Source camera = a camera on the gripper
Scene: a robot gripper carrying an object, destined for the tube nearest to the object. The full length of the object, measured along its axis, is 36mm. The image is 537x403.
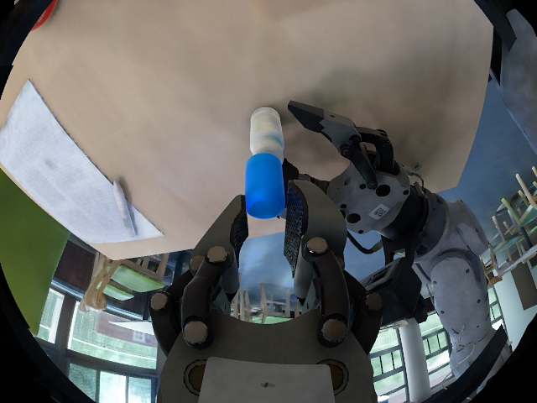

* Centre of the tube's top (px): (268, 160)
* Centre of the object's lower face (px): (263, 166)
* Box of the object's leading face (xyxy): [245, 152, 281, 178]
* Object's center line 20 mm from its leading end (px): (264, 188)
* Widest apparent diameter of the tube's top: 31 px
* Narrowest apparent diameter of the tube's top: 24 px
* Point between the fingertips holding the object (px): (266, 197)
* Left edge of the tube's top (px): (252, 161)
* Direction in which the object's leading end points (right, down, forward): [-0.04, -0.80, 0.60]
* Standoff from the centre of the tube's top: 5.2 mm
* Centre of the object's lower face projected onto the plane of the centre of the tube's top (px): (263, 161)
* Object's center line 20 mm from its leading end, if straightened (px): (264, 187)

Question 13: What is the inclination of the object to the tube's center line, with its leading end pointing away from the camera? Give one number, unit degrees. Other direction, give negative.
-3
